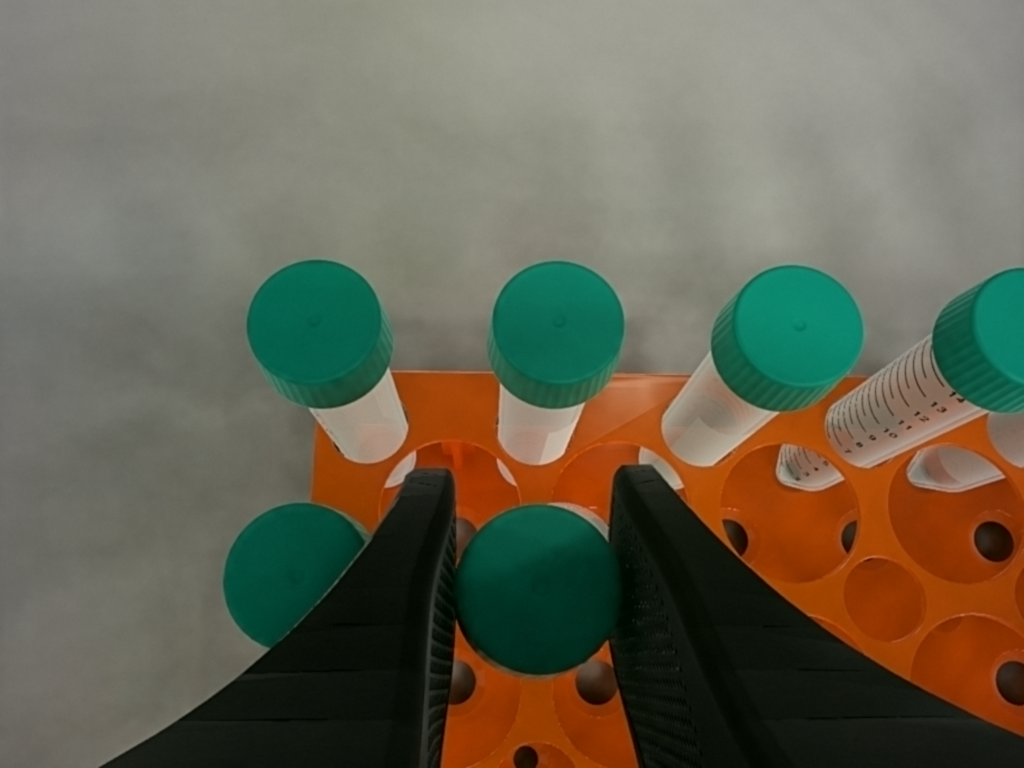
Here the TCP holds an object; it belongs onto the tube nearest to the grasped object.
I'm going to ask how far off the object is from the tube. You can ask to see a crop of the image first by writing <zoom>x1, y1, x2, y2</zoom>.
<zoom>400, 398, 770, 768</zoom>
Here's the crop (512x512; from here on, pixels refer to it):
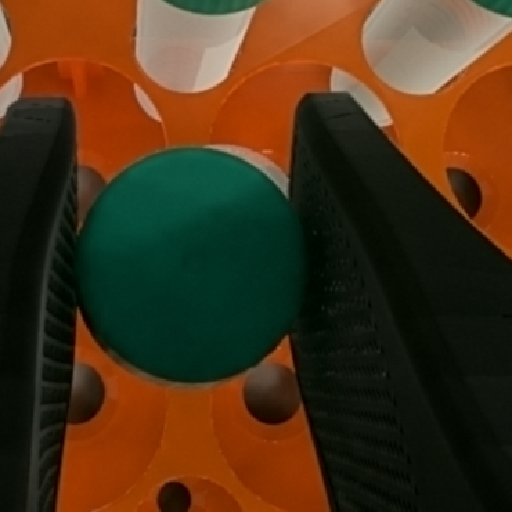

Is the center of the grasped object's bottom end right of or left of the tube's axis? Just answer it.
Left

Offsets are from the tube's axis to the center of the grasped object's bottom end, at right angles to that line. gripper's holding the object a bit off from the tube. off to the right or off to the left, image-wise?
to the left

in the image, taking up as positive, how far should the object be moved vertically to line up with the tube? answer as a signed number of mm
+4 mm

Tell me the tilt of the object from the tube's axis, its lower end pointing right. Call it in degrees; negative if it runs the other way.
0
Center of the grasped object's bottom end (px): [186, 269]
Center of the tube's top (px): [223, 226]
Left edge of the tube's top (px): [139, 226]
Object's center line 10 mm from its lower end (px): [192, 262]
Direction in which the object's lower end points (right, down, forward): [-0.02, 0.29, 0.96]
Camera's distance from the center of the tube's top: 12.1 cm
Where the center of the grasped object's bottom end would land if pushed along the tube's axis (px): [183, 272]
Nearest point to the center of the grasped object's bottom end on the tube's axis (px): [227, 221]
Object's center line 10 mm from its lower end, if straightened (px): [193, 261]
